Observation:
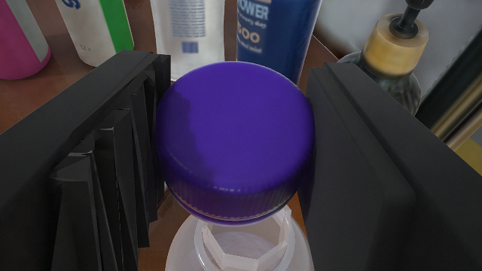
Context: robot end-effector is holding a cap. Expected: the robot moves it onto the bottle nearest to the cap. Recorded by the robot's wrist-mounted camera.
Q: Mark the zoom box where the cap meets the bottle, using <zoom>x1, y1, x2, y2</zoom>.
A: <zoom>90, 31, 330, 271</zoom>
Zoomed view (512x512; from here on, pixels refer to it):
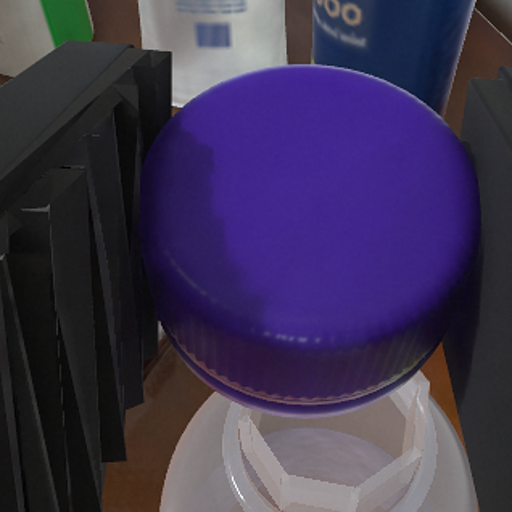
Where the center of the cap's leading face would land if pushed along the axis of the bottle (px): (299,378)
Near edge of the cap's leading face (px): (288,419)
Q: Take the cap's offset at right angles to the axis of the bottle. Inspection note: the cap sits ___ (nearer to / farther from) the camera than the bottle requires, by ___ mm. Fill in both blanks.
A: Farther from, 3 mm
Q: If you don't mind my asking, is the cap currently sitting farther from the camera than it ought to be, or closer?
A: farther
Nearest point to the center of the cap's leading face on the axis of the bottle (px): (349,305)
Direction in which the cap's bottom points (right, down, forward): [-0.06, 0.55, 0.83]
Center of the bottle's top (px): (335,401)
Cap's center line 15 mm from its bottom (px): (311,192)
